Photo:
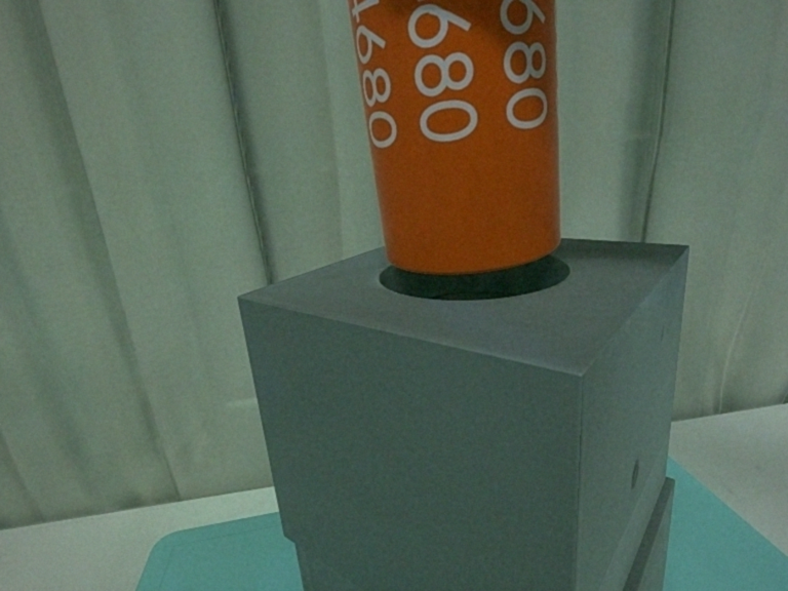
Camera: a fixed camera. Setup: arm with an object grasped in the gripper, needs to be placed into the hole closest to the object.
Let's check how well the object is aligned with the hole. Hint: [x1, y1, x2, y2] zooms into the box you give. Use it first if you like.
[270, 0, 680, 410]
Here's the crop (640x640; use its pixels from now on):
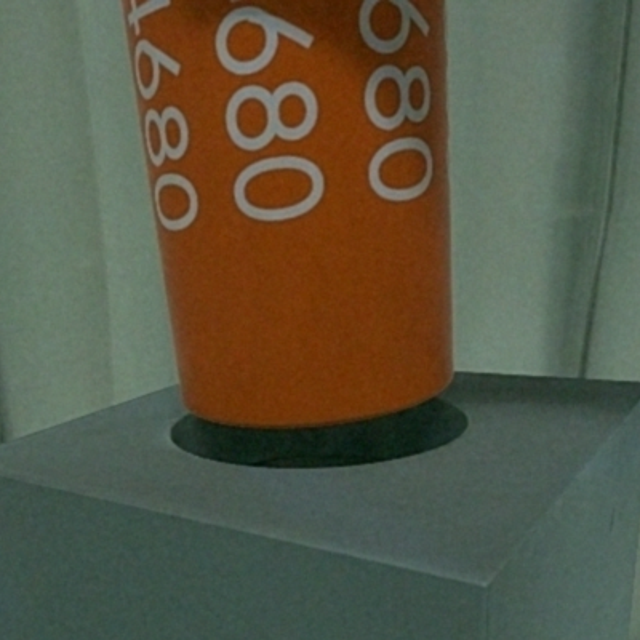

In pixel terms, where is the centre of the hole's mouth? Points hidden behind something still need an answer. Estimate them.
x=314, y=420

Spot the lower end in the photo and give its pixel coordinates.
x=313, y=384

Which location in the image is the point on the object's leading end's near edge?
x=315, y=428

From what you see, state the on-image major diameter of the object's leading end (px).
272

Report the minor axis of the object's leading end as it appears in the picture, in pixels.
75

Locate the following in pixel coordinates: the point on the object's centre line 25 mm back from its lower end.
x=300, y=236

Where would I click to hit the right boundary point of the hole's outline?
x=466, y=414

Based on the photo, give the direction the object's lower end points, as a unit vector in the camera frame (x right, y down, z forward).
[0.14, 0.93, 0.35]

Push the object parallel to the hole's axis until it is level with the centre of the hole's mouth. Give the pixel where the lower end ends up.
x=314, y=420

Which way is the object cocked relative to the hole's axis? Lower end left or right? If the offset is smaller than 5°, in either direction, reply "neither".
neither

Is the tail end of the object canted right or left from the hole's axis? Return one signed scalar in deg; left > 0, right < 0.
3

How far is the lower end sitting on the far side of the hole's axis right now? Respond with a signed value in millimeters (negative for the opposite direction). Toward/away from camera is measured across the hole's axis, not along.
0.2

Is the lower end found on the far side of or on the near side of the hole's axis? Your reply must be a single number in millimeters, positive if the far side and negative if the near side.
0.2

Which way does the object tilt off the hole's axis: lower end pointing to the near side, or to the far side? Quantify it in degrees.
3° to the far side

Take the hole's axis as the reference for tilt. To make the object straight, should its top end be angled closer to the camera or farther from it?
It should be angled farther from the camera.
